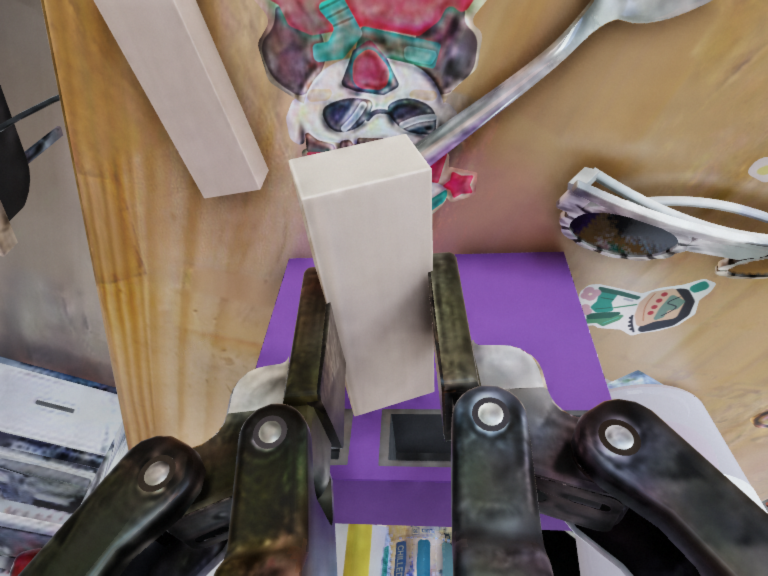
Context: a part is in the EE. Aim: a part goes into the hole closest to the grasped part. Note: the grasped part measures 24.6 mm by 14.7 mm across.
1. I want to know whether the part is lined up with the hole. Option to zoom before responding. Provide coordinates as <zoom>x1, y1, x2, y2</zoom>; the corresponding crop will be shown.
<zoom>200, 130, 640, 570</zoom>
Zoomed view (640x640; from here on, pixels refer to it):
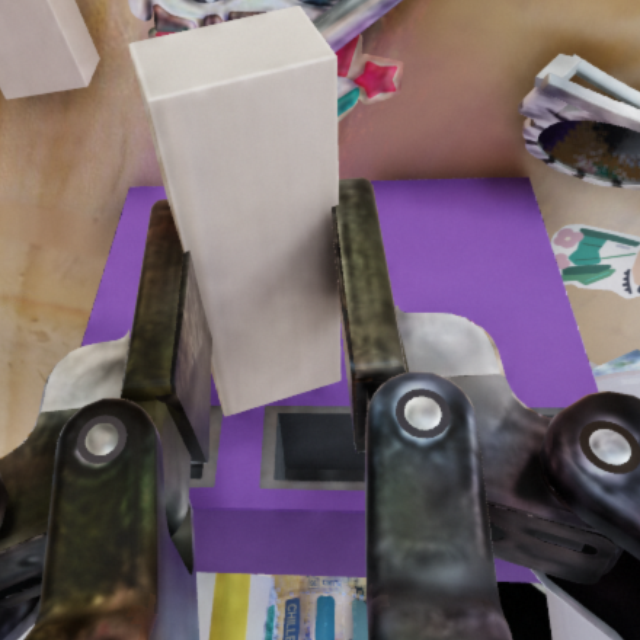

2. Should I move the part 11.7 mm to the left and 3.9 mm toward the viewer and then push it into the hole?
Not yet. That move goes the wrong way. Twist the part 20.1 degrees clockwise, as seen from its tail end. Shift the part 11.7 mm to the right and 3.9 mm toward the viewer. Then slide it straight in.

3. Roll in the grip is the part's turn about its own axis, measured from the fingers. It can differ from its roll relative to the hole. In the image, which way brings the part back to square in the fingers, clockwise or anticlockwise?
clockwise

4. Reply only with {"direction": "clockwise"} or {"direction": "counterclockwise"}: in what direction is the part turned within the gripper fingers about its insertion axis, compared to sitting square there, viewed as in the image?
{"direction": "counterclockwise"}

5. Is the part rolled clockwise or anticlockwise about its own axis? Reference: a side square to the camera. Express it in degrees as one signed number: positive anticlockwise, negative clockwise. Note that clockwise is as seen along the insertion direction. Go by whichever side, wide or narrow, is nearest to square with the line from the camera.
+10.5

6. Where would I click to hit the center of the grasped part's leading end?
x=272, y=369

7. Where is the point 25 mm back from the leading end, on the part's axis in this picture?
x=262, y=292

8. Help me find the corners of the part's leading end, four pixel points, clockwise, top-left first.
x=207, y=358, x=317, y=326, x=341, y=381, x=224, y=417

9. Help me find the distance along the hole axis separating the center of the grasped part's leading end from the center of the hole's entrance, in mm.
26.3

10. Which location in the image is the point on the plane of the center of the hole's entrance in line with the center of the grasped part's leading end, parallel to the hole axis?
x=281, y=434

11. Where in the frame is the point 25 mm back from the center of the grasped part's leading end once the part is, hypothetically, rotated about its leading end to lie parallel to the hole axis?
x=262, y=290

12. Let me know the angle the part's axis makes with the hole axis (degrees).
1.0
